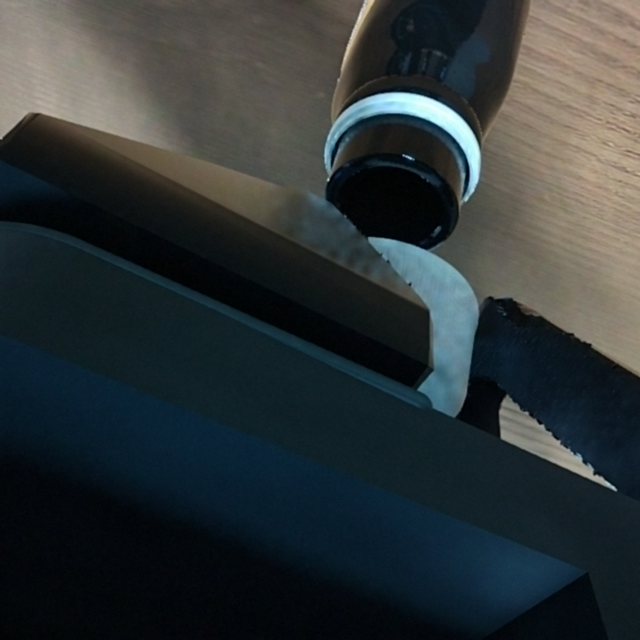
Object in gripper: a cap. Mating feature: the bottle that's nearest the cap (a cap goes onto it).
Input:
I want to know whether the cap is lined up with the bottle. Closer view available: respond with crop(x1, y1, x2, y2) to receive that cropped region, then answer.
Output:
crop(270, 90, 600, 420)
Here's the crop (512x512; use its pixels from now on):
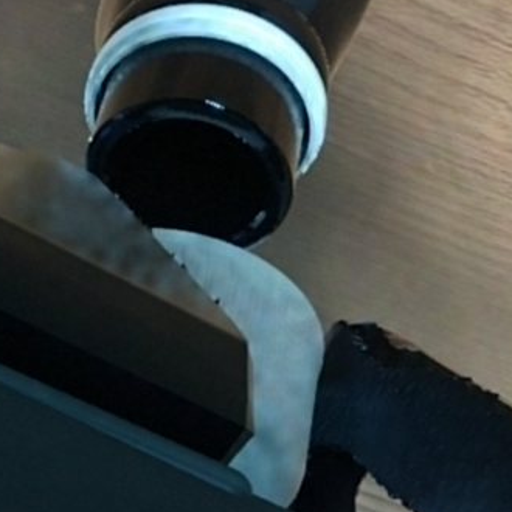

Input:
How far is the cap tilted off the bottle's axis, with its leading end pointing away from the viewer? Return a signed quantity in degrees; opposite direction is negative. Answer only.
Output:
0

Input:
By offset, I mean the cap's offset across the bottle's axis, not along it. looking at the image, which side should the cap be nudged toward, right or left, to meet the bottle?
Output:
left

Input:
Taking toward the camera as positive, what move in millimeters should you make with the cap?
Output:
-2 mm

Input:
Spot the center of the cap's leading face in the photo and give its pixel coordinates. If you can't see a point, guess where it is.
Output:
(172, 334)

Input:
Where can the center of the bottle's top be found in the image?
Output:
(186, 187)

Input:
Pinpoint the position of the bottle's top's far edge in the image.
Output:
(170, 258)

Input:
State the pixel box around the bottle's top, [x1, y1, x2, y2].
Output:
[82, 101, 292, 260]

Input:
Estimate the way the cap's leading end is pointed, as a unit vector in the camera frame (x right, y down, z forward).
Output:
[0.23, -0.77, 0.60]

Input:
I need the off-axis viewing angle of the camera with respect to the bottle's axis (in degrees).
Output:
43

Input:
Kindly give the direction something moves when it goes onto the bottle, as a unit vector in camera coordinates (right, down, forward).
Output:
[0.22, -0.77, 0.59]

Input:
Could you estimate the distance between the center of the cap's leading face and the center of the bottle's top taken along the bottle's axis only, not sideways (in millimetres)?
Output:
23
